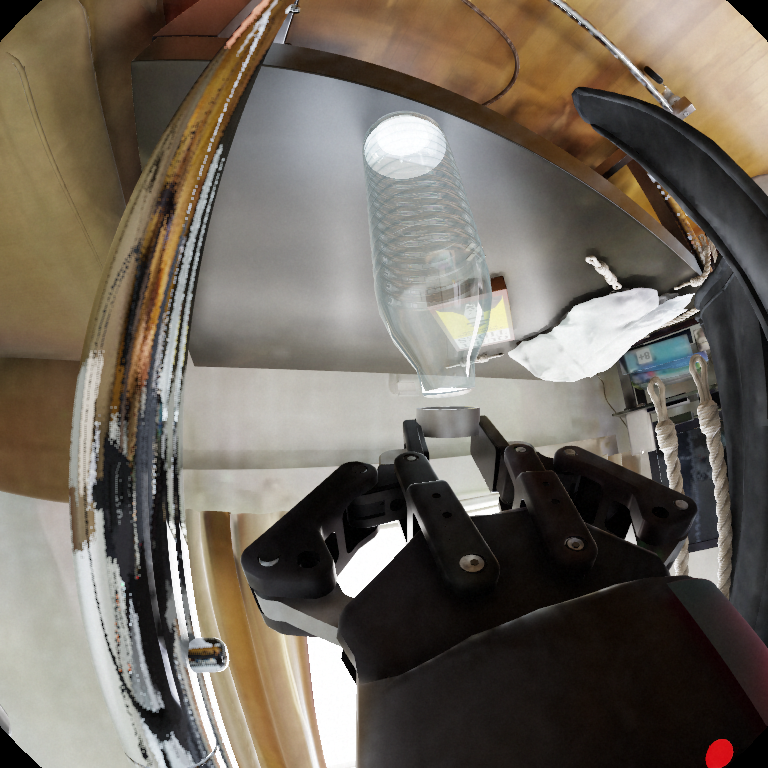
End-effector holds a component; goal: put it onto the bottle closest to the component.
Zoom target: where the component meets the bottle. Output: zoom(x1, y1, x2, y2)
zoom(390, 350, 510, 470)
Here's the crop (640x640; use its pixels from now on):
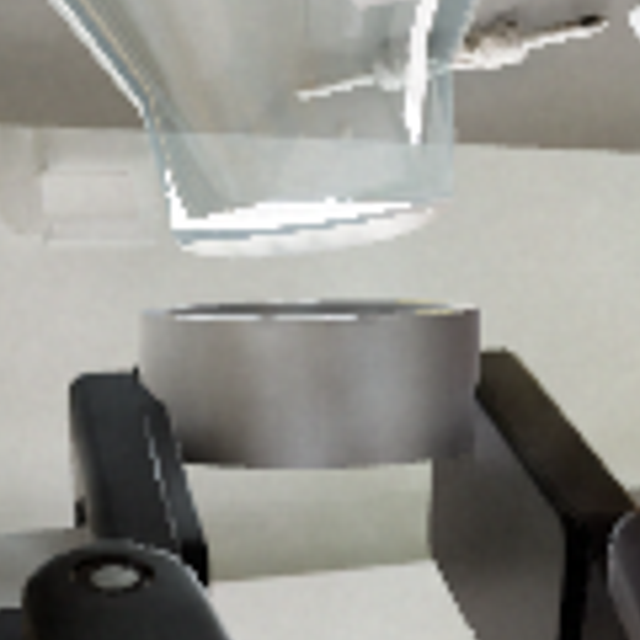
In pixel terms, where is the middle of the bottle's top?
(315, 220)
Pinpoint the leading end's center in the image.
(308, 308)
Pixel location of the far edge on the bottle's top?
(319, 252)
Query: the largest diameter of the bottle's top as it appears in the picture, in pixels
288 px
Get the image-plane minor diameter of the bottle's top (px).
68 px
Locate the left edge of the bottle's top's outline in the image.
(172, 241)
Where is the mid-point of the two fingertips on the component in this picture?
(294, 455)
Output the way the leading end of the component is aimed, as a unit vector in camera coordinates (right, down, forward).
[-0.02, -1.00, 0.02]
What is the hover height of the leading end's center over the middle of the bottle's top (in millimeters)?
7.6 mm
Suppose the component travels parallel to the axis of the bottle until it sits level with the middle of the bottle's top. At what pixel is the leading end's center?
(297, 223)
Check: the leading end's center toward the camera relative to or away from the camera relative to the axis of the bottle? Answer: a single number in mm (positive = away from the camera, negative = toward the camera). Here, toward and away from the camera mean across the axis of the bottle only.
+0.2
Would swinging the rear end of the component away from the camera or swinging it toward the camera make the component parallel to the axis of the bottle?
toward
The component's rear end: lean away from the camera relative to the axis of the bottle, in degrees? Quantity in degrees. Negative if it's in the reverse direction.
+14
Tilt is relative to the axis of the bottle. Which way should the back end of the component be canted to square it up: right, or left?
It should be canted right.
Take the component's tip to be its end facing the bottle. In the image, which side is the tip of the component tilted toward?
Right
